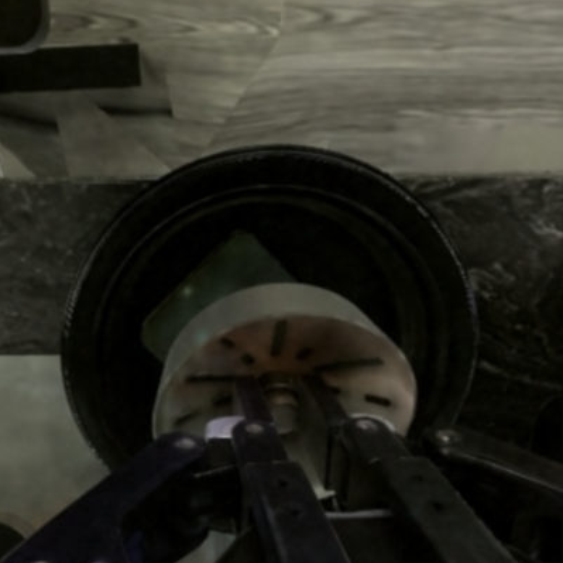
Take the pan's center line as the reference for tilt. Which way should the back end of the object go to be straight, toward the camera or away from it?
Toward the camera, by 16°.
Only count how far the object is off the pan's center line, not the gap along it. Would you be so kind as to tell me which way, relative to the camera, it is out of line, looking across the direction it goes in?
Toward the camera
